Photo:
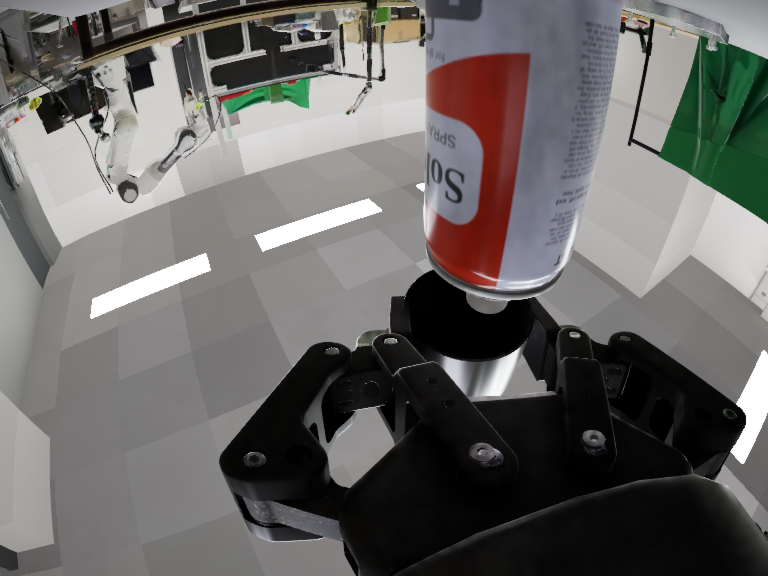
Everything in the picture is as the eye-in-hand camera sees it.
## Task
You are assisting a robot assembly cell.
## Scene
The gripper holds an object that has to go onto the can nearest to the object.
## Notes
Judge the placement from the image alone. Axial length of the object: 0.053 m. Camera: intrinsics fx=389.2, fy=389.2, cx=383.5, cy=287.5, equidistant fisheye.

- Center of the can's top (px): x=486, y=300
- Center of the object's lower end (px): x=469, y=306
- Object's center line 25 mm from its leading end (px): x=462, y=345
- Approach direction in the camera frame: [-0.03, -0.75, -0.66]
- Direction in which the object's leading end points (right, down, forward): [-0.03, -0.72, -0.69]
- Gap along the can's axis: 0.30 cm
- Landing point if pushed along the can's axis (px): x=470, y=301

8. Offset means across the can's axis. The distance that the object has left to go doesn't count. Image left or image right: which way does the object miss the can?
Image left

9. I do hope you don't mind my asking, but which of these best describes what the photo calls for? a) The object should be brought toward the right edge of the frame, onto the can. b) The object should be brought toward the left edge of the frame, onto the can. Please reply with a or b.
a

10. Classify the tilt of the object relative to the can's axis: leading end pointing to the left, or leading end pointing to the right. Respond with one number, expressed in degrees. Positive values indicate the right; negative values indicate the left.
1

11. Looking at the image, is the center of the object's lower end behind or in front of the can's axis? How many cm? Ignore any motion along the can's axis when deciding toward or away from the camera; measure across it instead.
In front, 0.25 cm
